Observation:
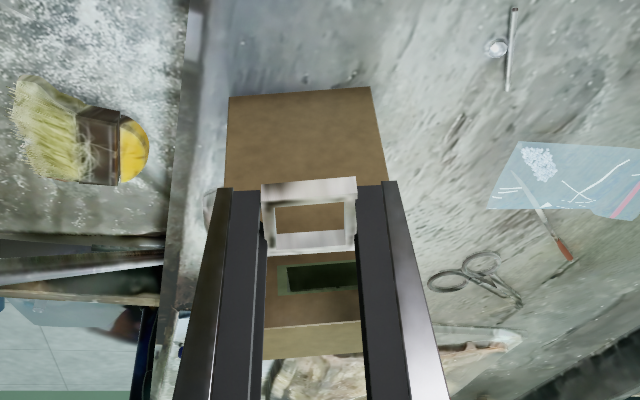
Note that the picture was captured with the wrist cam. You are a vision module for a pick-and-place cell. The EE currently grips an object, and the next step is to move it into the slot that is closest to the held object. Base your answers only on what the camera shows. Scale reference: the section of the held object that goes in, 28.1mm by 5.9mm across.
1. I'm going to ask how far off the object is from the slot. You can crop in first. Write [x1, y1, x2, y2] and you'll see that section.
[170, 150, 390, 370]
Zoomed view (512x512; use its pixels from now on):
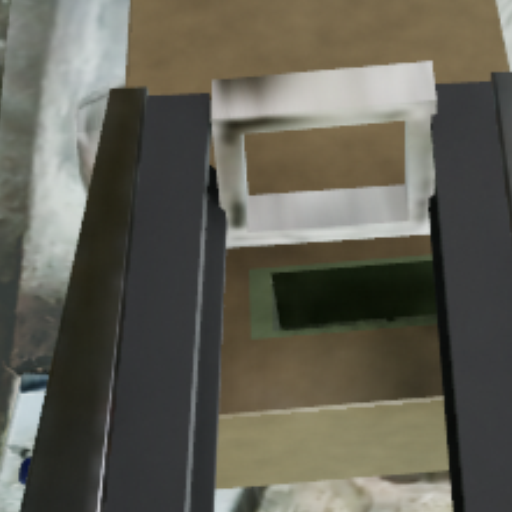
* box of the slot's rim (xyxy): [271, 256, 491, 331]
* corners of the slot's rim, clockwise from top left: x=271, y=273, x=481, y=256, x=491, y=313, x=273, y=331
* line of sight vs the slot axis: 30°
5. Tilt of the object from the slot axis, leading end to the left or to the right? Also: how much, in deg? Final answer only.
right, 1°
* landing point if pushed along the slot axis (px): x=334, y=299
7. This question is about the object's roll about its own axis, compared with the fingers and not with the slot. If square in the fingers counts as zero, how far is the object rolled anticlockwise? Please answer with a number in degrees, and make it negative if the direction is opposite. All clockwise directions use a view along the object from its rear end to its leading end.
1
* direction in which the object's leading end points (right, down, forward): [0.05, 0.62, 0.78]
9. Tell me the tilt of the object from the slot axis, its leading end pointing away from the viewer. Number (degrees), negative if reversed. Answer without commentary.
0
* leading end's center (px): x=327, y=222
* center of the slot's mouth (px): x=379, y=293
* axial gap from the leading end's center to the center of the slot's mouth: 20.9 mm
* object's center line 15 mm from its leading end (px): x=319, y=156
